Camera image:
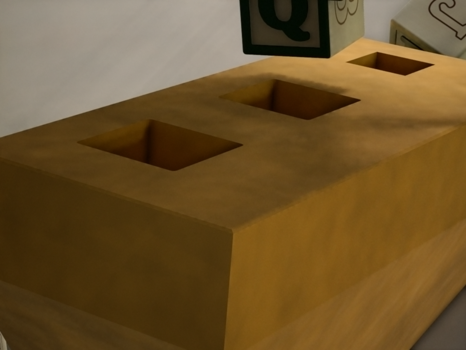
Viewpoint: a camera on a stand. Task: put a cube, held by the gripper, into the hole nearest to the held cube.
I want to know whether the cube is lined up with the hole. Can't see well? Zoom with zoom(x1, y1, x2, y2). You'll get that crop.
zoom(160, 0, 430, 270)
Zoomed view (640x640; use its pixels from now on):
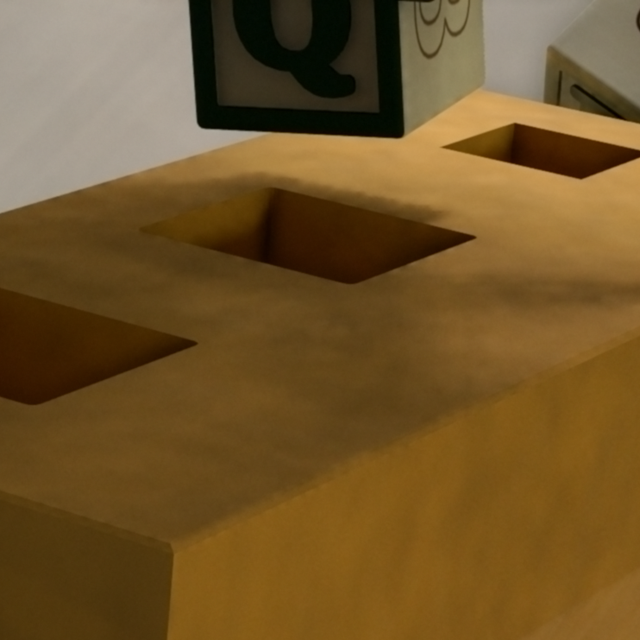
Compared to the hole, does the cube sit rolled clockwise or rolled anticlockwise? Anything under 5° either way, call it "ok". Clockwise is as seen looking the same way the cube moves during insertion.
anticlockwise
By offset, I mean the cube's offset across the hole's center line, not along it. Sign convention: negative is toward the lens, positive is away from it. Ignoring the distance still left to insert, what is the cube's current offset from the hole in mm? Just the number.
15.3
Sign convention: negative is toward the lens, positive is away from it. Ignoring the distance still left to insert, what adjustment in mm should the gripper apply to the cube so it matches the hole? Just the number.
-15.3
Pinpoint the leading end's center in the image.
(343, 108)
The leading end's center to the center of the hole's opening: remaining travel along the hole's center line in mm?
13.6 mm
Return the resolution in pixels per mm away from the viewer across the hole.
2.0
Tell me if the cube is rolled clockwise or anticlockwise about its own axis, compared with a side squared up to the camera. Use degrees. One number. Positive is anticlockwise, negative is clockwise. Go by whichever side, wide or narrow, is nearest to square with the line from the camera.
-24
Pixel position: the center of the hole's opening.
(308, 233)
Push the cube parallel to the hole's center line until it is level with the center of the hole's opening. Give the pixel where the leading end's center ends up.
(334, 205)
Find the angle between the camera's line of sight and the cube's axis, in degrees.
76°
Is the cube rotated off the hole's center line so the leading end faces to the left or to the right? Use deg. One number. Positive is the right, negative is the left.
+8
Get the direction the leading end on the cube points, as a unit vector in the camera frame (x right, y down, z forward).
[0.07, 0.94, 0.32]
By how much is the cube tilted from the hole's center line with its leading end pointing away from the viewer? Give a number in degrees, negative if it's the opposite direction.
+1
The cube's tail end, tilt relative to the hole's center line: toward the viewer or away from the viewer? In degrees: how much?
toward, 1°
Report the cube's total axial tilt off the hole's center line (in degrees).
8°
